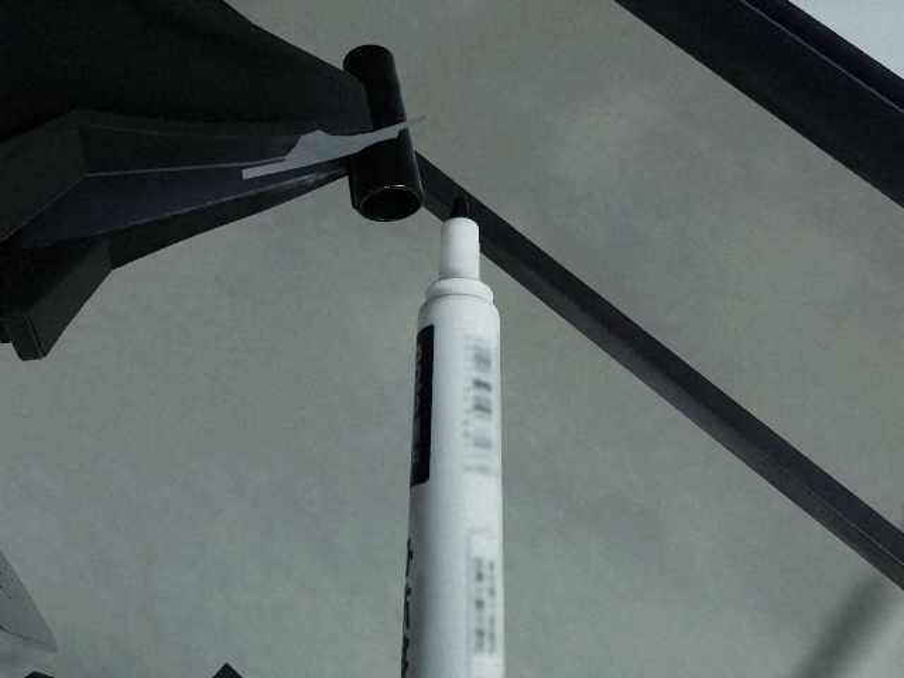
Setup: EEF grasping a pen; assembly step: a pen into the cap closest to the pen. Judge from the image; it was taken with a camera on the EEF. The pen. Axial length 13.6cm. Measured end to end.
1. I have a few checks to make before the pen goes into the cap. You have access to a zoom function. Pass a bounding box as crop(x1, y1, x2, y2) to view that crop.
crop(310, 110, 600, 400)
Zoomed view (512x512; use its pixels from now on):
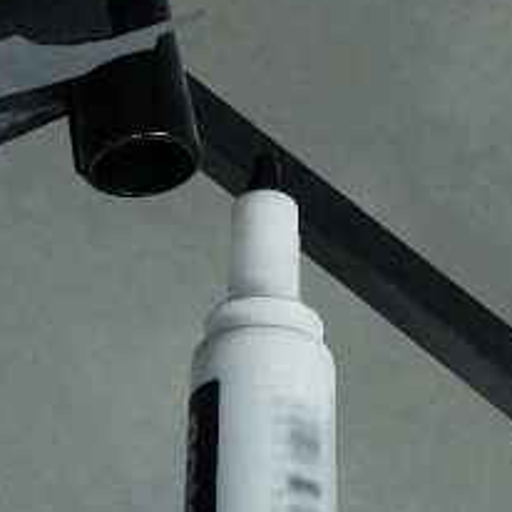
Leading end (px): [265, 152]
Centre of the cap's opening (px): [142, 168]
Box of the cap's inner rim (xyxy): [92, 141, 191, 193]
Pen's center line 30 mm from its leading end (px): [262, 389]
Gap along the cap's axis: 4 mm
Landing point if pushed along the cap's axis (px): [259, 121]
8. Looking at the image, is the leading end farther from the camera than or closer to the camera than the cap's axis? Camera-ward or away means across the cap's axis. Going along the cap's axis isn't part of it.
Closer
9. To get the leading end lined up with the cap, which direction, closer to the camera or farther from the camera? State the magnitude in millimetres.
Farther, 6 mm
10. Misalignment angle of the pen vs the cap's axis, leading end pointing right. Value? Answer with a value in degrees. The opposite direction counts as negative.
+10
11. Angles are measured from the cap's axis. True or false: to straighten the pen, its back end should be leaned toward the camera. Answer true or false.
false
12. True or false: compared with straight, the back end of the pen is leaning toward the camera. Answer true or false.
true
